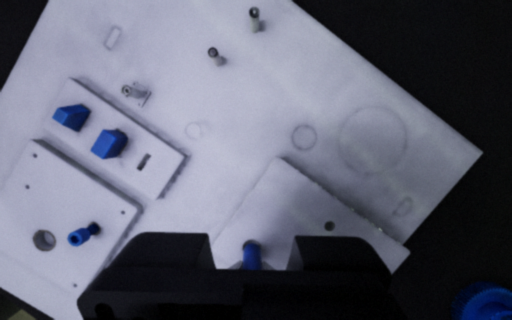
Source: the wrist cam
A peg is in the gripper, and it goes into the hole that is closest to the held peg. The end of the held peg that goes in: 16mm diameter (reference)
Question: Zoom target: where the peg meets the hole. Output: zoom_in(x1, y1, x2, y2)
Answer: zoom_in(220, 190, 320, 290)
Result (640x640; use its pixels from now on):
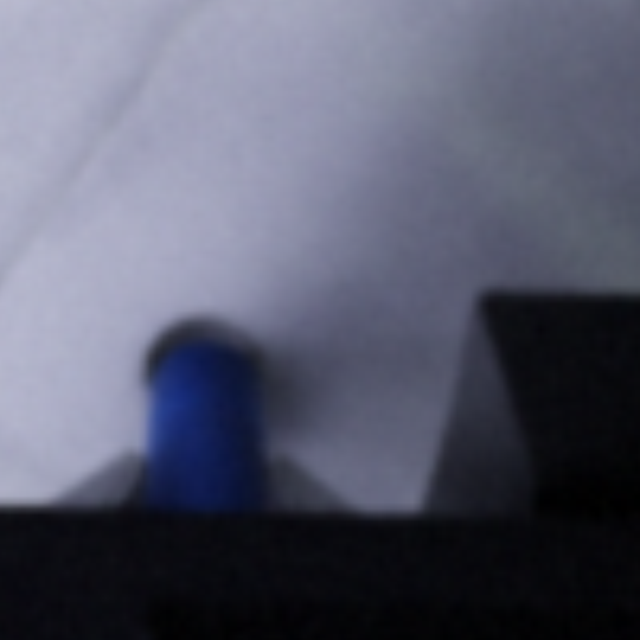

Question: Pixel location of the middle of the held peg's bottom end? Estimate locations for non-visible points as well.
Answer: (207,393)

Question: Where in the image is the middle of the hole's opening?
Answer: (204,374)

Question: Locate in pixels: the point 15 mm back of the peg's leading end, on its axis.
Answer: (205,464)

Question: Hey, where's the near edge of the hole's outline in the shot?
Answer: (207,317)

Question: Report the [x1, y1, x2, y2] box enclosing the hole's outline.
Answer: [145, 318, 264, 429]

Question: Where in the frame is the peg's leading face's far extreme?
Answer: (205,446)

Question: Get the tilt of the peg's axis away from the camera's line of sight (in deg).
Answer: 33

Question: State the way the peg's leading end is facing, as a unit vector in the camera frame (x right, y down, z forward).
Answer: [0.00, -0.13, 0.99]

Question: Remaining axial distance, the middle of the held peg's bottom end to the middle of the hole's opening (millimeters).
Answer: 1.8 mm

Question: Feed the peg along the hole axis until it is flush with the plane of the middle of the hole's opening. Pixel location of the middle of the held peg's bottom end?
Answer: (207,385)

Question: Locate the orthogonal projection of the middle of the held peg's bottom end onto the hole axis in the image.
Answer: (204,382)

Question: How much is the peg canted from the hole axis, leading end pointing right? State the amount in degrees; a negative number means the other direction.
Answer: 0

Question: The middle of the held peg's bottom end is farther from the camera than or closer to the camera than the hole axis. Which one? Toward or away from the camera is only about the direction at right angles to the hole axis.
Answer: farther

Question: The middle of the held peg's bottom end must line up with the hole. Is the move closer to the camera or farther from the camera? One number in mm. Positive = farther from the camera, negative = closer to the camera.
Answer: -1.6
